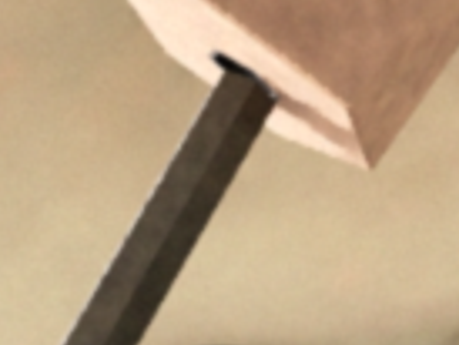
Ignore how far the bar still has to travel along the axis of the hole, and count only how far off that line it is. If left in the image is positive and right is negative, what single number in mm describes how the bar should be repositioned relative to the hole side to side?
+1.5 mm
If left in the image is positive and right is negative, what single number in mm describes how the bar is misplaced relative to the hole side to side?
-1.5 mm
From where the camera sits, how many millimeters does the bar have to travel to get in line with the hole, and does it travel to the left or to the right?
1.5 mm, to the left
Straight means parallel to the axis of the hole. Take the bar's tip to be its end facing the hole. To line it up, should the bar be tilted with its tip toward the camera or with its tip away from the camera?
Tilt it 9.2° with its tip toward the camera.
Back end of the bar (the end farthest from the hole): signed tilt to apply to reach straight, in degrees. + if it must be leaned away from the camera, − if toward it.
9.2°
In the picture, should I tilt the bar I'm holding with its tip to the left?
No
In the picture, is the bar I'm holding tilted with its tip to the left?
Yes
